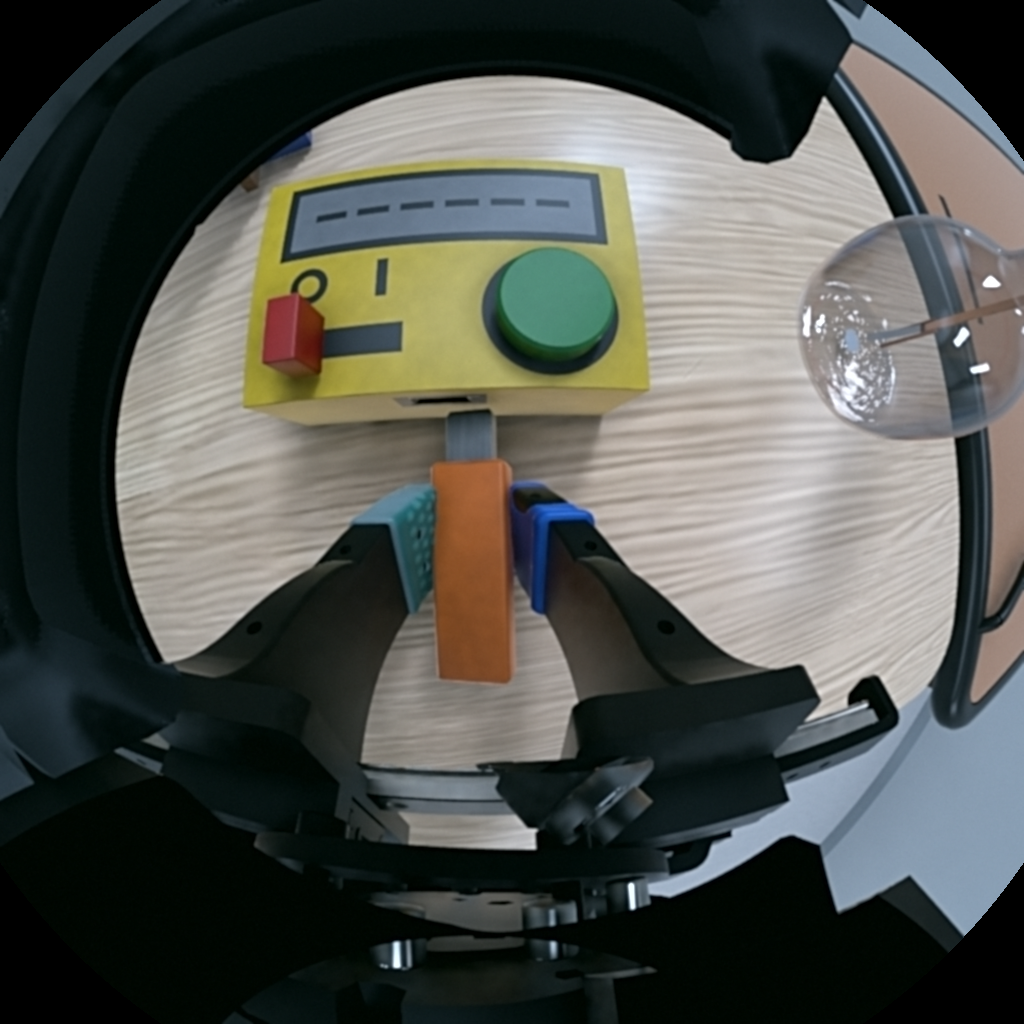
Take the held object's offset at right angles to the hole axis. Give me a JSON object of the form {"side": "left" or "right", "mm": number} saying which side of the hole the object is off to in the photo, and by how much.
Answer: {"side": "right", "mm": 7.8}

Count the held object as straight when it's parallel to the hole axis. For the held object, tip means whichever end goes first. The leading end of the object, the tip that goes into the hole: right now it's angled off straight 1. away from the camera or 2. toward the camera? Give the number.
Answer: 1

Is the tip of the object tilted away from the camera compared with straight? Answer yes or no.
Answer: yes

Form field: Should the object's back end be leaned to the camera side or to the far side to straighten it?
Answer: The back end should be leaned 7.2° to the far side.
